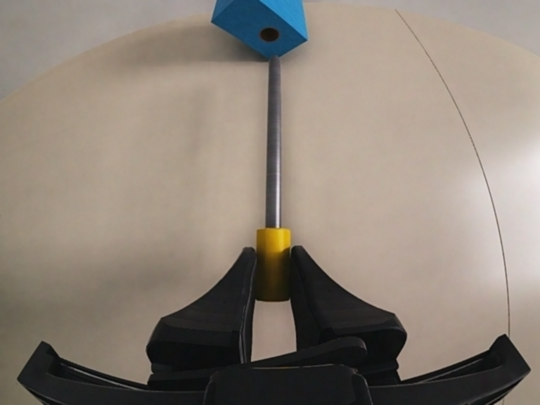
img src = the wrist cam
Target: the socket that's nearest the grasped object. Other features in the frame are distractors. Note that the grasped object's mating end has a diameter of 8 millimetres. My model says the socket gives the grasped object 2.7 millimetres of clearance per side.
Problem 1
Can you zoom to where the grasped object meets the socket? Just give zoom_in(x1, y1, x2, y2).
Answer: zoom_in(230, 0, 330, 100)
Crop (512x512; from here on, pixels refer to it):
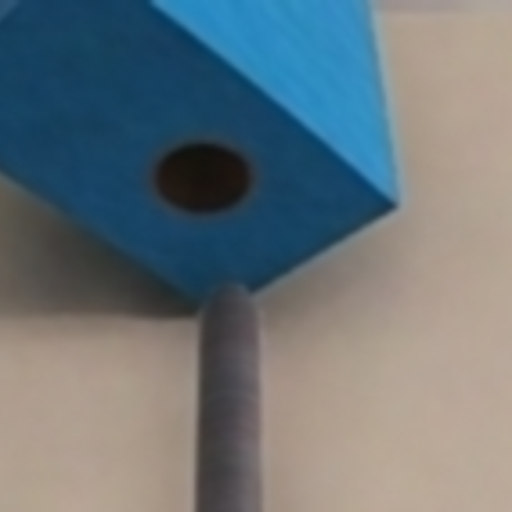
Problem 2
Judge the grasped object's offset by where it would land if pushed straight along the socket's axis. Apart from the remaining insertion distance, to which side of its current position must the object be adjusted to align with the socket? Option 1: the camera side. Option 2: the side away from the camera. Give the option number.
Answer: 2
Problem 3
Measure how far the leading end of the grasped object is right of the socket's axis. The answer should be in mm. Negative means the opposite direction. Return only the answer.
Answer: 3.7
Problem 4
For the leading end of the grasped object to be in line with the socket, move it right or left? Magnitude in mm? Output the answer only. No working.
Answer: left, 3.7 mm
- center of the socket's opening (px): (202, 179)
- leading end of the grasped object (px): (230, 294)
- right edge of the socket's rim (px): (249, 179)
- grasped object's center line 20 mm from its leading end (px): (229, 402)
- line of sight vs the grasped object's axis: 44 degrees
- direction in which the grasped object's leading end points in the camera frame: [0.01, -0.97, 0.23]
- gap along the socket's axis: 27.2 mm
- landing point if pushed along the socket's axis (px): (228, 170)
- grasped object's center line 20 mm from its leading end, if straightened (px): (231, 404)
